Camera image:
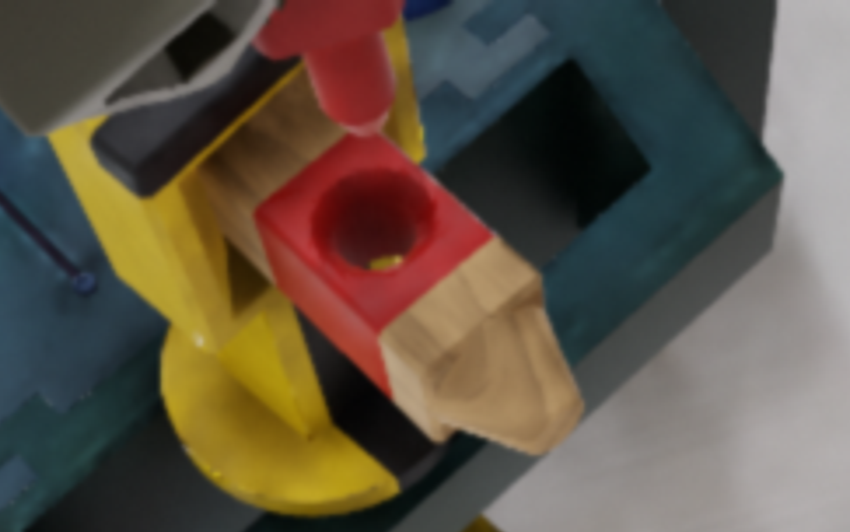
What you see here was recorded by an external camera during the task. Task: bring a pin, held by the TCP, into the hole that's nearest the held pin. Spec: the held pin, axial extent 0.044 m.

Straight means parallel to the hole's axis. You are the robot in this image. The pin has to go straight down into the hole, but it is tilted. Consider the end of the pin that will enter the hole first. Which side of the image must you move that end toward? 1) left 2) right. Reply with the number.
1
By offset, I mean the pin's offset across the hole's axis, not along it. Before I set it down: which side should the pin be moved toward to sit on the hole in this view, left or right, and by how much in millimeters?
Left, 2 millimeters
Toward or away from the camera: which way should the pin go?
Away from the camera
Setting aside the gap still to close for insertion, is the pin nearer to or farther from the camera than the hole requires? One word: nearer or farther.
nearer
